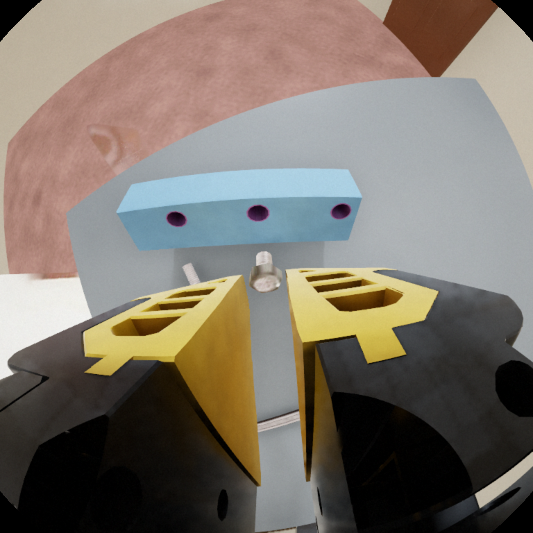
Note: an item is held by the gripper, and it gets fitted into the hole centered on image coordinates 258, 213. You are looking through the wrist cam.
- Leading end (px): (263, 257)
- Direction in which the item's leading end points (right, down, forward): [-0.05, -0.69, 0.72]
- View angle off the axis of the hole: 42°
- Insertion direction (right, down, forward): [-0.04, -0.81, 0.58]
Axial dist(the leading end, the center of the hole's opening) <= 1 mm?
No
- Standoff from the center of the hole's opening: 4.6 mm
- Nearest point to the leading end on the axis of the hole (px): (258, 223)
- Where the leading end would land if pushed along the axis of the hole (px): (263, 247)
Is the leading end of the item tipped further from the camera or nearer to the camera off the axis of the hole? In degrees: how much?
10° further
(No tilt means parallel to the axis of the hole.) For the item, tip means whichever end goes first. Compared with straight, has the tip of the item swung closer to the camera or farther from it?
farther
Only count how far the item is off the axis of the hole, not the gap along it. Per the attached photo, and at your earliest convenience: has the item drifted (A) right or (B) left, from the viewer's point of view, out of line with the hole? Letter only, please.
A
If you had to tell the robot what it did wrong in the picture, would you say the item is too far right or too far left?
I'd say it's too far right.
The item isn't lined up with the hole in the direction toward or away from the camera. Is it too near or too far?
Too far
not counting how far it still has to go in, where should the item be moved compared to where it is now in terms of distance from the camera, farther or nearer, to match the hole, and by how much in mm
nearer, 17.8 mm
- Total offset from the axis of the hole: 17.8 mm
